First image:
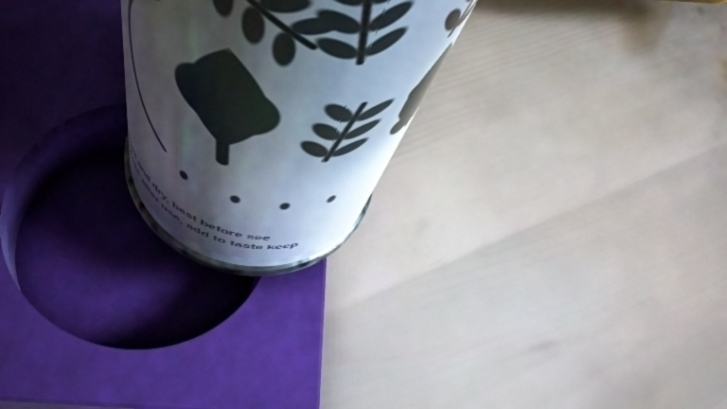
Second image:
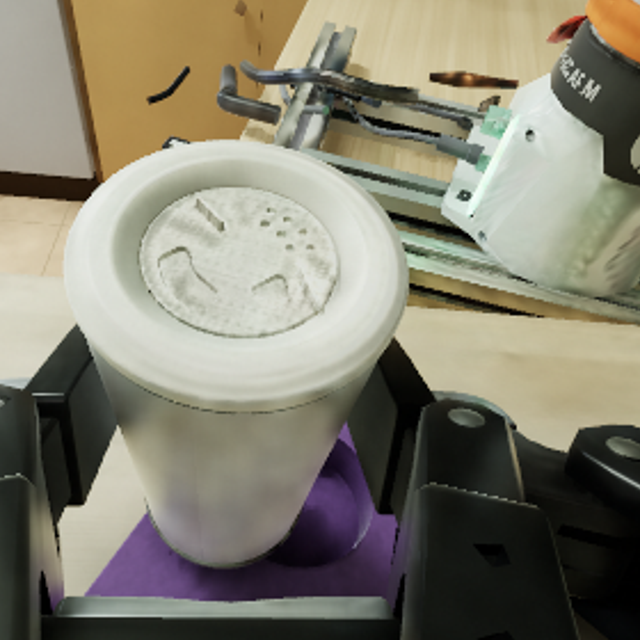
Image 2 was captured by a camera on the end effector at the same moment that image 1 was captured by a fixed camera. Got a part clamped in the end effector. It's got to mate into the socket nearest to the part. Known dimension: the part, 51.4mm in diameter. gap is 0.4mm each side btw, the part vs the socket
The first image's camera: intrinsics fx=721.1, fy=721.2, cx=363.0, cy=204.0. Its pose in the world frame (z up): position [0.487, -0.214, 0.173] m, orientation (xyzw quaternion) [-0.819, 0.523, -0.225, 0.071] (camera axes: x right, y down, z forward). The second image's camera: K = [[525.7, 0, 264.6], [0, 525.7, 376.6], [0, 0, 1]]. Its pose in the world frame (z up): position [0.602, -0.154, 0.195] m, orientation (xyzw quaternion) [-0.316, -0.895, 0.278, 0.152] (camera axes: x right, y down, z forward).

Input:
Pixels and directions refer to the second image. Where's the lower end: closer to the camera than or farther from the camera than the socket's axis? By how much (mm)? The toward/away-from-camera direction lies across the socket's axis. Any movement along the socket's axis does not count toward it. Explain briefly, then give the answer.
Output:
The second image: lower end at [225, 486], socket at [297, 489]
The first image: lower end at [253, 162], socket at [144, 218]
Let g be the gap along the axis, d the offset away from the second image's camera, and s the offset to the right in the second image
s ≈ -23.4 mm
In the second image it looks -7.1 mm out along the axis: 0.44 g + 0.89 d + 0.13 s = -7.1
In the first image it looks 13.1 mm out along the axis: 0.34 g - 0.91 d - 0.23 s = 13.1
Solving: g = 4.5 mm, d = -6.8 mm
Final answer: 6.8 mm closer
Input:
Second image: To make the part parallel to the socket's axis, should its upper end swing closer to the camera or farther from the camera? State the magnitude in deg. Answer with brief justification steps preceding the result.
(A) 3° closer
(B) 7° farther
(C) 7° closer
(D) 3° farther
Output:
Lower end at [225, 486]
50 mm back along its center line: [230, 420]
If it were straight, that would be at [232, 400]
The difference has a component of 20.0 px closer to the camera
At about 3.44 px/mm, that's 20.0 / 3.44 = 5.8 mm
Its upper end leans asin(5.8 / 50) = 7° that way, so its lower end points farther from the camera
Final answer: B
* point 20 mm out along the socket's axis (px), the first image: [147, 180]
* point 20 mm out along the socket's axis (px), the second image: [306, 461]
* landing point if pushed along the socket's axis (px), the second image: [225, 491]
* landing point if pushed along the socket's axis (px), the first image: [250, 171]
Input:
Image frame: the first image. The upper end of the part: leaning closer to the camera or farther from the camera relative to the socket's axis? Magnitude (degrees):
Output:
6° farther
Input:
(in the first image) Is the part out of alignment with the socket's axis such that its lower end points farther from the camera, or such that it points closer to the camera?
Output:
closer
